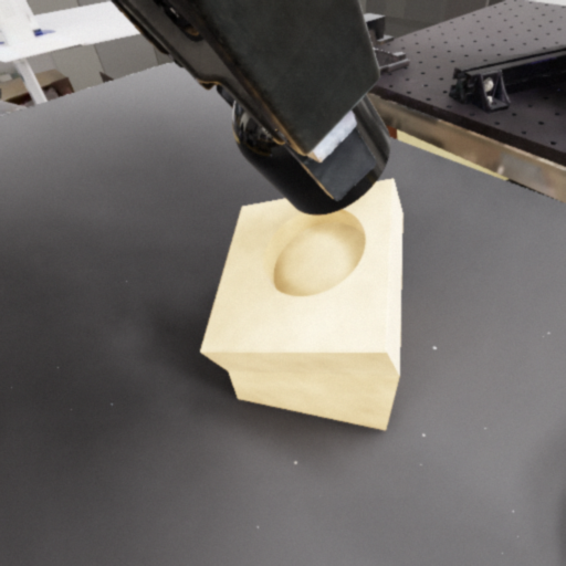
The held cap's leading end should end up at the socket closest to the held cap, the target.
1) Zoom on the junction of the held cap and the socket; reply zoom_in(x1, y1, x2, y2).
zoom_in(280, 60, 560, 340)
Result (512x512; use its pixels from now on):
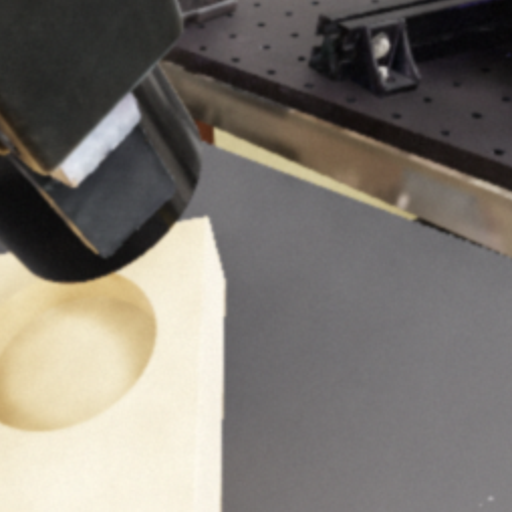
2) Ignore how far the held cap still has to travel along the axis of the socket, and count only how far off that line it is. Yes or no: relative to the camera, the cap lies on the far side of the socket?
Yes
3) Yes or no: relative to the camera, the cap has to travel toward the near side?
Yes
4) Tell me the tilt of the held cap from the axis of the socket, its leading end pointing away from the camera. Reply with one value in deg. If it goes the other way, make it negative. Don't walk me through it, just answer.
4
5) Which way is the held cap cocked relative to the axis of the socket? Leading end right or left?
right
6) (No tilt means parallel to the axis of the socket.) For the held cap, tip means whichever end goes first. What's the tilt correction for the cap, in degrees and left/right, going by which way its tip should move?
12° left
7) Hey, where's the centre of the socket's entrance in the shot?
(58, 345)
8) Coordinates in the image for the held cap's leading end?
(99, 190)
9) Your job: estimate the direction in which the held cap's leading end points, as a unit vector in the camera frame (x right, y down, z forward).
[0.56, 0.36, 0.74]
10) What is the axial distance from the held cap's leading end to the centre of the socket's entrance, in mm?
30.8 mm
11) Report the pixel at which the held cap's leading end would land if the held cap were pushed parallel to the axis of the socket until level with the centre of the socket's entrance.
(133, 271)
